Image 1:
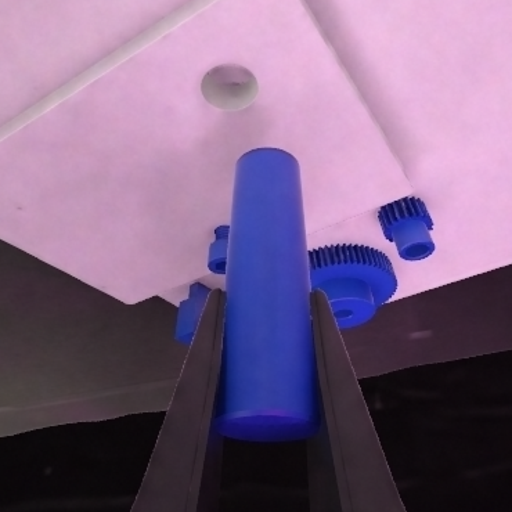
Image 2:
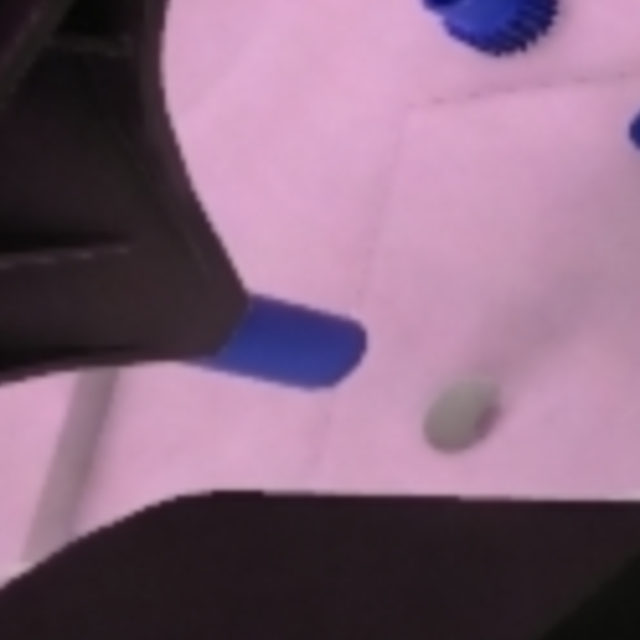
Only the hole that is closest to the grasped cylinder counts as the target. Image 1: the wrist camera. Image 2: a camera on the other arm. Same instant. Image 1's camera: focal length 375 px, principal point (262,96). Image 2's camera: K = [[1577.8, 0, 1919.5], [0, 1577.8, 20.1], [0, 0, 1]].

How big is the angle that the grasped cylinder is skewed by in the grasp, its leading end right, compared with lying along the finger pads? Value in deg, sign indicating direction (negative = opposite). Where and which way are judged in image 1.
0

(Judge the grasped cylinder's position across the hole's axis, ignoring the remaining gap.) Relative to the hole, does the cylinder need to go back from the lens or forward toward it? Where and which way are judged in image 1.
Forward toward the lens, 4.0 mm.

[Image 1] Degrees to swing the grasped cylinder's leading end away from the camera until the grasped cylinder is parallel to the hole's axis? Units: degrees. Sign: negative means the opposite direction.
1

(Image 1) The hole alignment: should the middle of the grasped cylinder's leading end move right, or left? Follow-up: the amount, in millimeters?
left, 9.7 mm

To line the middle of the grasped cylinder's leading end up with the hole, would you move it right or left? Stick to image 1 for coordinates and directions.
left

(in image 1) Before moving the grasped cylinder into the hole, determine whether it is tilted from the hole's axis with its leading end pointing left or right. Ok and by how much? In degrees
right, 3 deg

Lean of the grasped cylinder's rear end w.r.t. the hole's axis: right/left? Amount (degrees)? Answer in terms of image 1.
left, 3 deg
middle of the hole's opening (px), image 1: (229,88)
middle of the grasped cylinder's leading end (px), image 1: (267,168)
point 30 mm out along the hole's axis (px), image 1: (226,162)
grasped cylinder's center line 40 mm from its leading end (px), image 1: (267,357)
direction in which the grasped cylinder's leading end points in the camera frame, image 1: [0.01, -0.61, 0.79]
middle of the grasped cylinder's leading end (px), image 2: (328,353)
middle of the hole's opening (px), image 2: (462,413)
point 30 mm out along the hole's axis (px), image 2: (341,388)
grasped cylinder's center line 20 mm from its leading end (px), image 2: (242,333)
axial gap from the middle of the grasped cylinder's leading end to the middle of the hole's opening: 28.7 mm
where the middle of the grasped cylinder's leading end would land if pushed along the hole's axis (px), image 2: (443,380)
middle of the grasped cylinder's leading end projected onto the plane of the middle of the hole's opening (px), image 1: (262,98)

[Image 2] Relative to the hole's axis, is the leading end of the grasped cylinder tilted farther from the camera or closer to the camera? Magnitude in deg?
farther, 3 deg

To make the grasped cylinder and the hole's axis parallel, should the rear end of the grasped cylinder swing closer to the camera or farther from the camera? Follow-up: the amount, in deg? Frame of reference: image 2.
farther, 3 deg
